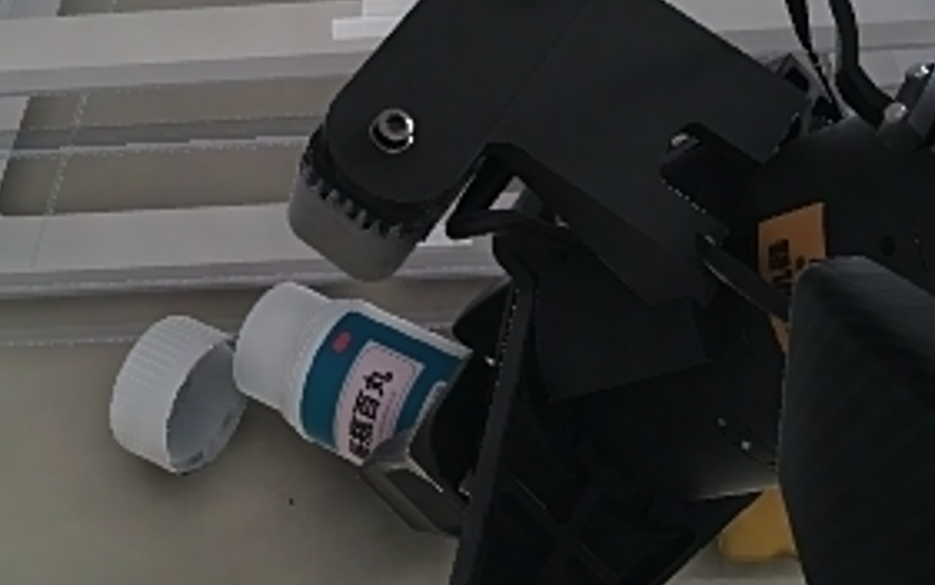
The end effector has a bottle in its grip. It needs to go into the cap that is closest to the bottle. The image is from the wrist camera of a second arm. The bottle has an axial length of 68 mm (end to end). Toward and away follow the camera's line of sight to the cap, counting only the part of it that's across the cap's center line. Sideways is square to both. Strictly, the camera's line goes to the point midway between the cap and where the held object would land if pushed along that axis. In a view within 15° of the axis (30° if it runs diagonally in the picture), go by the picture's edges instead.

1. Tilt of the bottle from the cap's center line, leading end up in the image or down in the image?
Up
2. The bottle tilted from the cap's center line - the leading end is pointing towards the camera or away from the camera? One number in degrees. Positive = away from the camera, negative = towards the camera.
1
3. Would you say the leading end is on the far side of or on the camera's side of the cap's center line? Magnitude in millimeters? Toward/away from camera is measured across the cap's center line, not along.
10 mm to the far side
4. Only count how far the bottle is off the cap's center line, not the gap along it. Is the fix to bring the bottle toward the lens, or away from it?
Toward the lens, 10 mm.
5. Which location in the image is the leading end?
[270, 338]
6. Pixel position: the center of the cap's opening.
[209, 406]
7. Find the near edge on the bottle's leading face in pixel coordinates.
[243, 324]
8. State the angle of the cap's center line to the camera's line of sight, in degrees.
60
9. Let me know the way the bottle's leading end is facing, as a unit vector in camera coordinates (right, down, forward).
[-0.82, -0.25, 0.52]
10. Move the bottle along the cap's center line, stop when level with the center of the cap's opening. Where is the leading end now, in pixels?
[262, 334]
